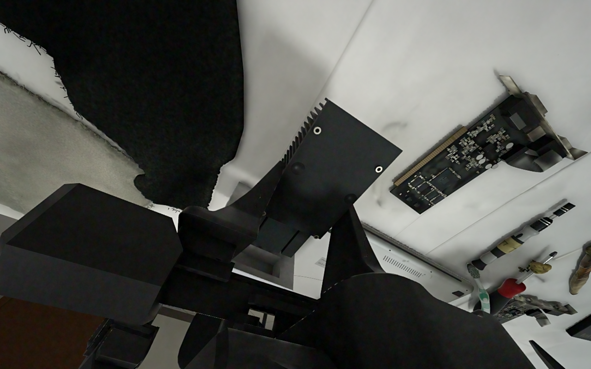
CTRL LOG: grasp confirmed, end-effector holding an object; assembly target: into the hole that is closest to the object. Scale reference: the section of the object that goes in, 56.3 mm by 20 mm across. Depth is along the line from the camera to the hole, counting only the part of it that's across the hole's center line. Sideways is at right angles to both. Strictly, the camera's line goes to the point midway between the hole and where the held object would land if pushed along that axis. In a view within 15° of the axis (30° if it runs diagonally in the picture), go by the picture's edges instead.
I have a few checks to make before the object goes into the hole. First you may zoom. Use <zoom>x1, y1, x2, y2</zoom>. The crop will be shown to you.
<zoom>170, 90, 420, 340</zoom>
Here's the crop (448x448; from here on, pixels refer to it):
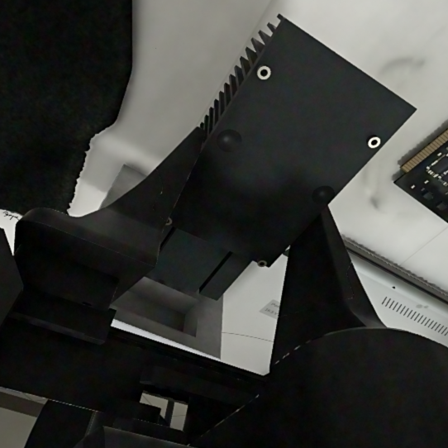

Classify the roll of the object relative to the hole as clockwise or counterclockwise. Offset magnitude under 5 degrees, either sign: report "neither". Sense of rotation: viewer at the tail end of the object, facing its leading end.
neither

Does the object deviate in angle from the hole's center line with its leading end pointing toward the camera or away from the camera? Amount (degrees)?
toward, 2.2 degrees

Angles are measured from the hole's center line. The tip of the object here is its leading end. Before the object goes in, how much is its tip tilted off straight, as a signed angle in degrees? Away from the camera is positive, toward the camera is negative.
-2.2°

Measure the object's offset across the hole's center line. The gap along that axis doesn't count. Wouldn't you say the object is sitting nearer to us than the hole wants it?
No

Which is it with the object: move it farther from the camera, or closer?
Move it closer to the camera, 15.9 mm.

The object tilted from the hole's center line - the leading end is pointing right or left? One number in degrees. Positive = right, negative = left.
3.5

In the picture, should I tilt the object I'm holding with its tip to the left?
Yes

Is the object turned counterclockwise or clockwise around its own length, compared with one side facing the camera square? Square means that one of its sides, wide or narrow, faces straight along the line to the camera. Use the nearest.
counterclockwise

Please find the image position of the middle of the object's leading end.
[174, 269]

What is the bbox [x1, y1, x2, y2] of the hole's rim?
[91, 260, 200, 337]

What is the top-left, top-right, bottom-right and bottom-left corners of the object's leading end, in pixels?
[131, 238], [217, 272], [217, 300], [122, 265]

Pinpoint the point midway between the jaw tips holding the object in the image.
[252, 164]

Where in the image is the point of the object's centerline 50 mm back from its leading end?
[218, 208]

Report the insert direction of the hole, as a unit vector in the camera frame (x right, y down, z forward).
[-0.55, 0.69, 0.48]

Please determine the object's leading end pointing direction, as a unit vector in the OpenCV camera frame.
[-0.51, 0.74, 0.44]

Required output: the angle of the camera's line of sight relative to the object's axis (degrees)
45.7 degrees

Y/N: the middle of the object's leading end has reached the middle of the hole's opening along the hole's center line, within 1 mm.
no

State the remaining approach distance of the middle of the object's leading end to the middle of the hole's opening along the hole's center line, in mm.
10.9 mm

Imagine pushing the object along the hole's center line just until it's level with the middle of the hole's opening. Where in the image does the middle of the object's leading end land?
[165, 279]

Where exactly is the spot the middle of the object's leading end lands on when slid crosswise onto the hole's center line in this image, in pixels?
[160, 288]

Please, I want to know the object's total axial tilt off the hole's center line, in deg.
4.1 degrees
